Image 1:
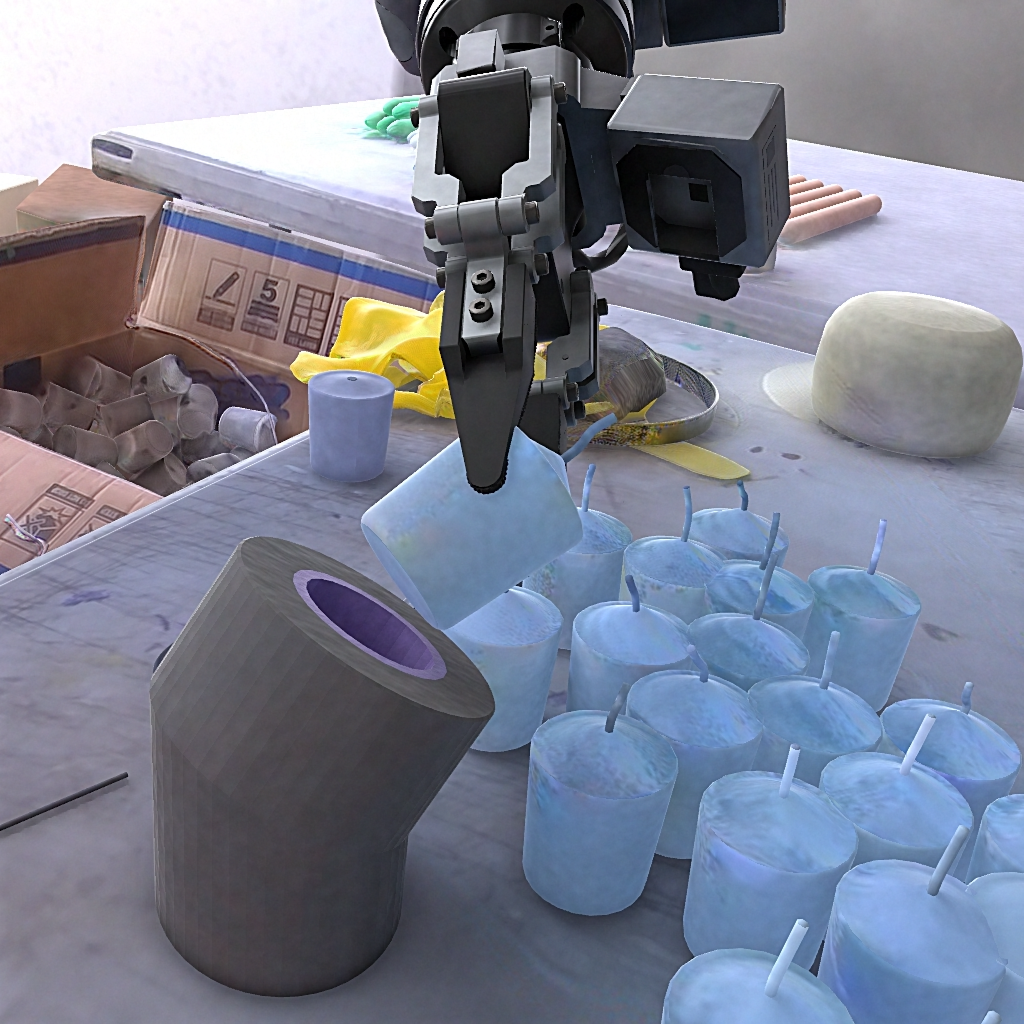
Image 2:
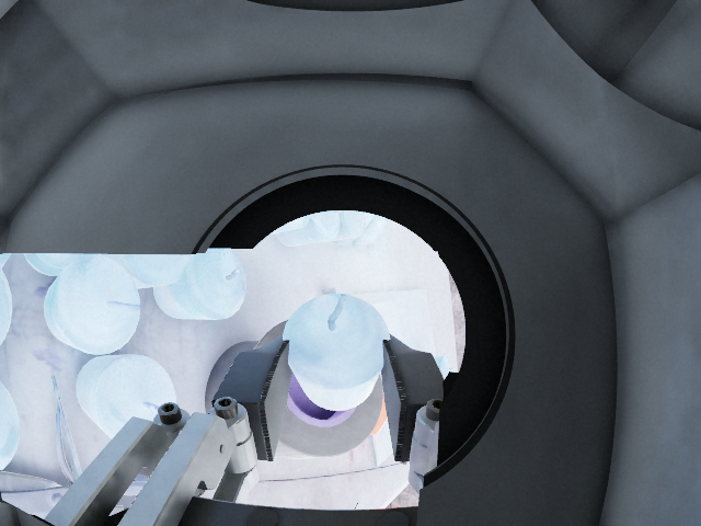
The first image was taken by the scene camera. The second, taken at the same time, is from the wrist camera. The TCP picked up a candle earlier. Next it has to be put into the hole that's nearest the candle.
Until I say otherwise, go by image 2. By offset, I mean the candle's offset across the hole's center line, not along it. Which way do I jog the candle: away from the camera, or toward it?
toward
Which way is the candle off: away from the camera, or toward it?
away
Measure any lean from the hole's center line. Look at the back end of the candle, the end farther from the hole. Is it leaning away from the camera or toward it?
Toward it
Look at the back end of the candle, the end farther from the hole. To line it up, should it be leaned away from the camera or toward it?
Away
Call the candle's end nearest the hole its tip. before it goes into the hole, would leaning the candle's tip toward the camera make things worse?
no
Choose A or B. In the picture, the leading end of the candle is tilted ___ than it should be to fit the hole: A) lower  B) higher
A
